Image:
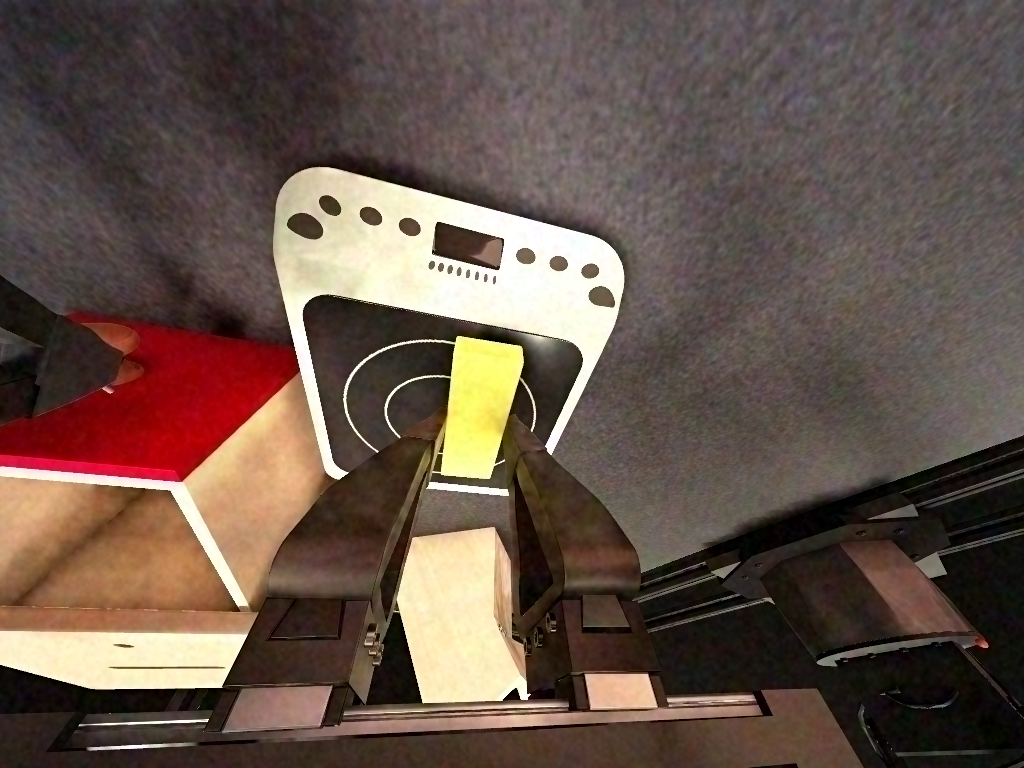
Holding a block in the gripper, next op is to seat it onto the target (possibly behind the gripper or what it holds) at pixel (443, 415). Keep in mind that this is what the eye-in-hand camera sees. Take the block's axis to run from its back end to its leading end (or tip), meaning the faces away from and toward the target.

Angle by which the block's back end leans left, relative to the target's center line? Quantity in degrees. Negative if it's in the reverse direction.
0
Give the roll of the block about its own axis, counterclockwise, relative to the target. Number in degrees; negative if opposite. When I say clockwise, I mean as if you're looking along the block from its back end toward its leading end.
1
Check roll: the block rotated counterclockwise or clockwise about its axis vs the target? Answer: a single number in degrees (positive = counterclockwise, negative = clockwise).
1
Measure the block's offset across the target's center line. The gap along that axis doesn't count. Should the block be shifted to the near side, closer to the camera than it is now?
No
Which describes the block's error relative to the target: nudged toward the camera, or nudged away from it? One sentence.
It's nudged toward the camera.
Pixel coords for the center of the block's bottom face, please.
(476, 410)
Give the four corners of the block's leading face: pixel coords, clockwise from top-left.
(456, 334), (522, 345), (490, 461), (443, 457)
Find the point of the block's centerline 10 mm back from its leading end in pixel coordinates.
(475, 425)
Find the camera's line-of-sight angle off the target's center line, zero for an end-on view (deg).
45°
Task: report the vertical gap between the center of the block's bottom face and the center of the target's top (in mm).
14.9 mm
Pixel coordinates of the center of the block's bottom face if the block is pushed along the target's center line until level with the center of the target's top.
(478, 390)
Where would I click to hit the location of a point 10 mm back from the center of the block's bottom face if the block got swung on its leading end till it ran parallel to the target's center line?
(475, 425)
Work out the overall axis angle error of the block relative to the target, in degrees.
2°
